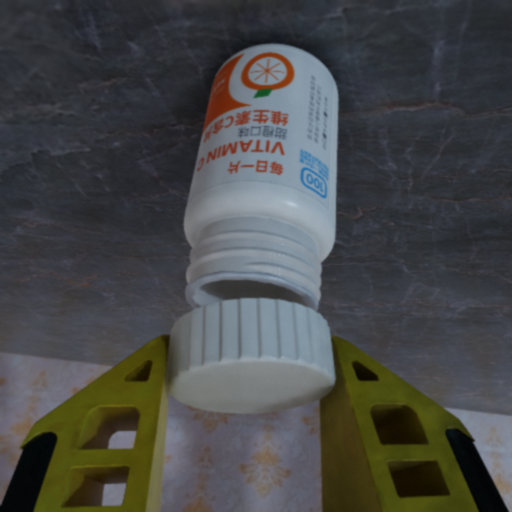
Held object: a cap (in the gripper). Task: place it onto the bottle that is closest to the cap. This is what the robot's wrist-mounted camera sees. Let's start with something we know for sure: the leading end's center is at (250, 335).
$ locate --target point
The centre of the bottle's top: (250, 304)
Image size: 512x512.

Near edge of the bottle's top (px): (253, 276)
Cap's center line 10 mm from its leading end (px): (251, 372)
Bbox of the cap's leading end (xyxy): [171, 297, 329, 364]
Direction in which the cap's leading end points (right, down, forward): [-0.03, -0.83, 0.56]
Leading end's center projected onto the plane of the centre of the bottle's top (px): (253, 308)
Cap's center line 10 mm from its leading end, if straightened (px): (246, 373)
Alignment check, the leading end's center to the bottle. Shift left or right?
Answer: Left
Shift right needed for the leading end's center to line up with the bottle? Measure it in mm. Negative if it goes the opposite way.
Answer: -0.9
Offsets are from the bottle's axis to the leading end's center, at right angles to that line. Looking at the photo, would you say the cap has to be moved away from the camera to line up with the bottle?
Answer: No
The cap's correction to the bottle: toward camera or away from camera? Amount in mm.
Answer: Toward camera, 2.7 mm.
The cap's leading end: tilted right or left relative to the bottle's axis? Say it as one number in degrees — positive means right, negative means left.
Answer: -7.5
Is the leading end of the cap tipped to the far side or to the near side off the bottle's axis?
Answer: Far side
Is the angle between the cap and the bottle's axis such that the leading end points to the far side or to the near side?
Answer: Far side
